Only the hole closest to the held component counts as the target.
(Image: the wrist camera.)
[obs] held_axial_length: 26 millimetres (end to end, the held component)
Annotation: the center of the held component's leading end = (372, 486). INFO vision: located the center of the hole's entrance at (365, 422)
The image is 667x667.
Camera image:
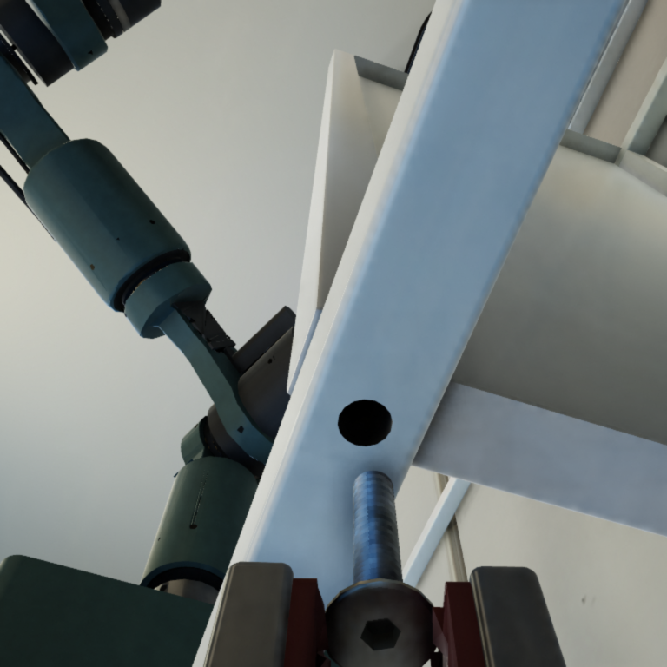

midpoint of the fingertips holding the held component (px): (379, 644)
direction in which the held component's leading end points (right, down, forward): [0.02, -0.31, 0.95]
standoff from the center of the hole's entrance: 0.24 cm
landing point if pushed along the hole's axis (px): (372, 474)

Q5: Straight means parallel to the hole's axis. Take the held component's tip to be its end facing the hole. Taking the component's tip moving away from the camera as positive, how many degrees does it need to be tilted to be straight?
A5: -7°

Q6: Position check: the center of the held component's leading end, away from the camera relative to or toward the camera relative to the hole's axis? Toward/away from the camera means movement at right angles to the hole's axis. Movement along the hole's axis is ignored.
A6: away

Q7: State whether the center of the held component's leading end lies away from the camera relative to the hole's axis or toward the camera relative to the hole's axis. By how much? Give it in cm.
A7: away, 0.73 cm

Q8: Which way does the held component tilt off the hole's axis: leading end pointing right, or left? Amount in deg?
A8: right, 1°

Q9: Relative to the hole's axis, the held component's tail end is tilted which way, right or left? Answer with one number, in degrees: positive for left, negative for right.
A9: 1
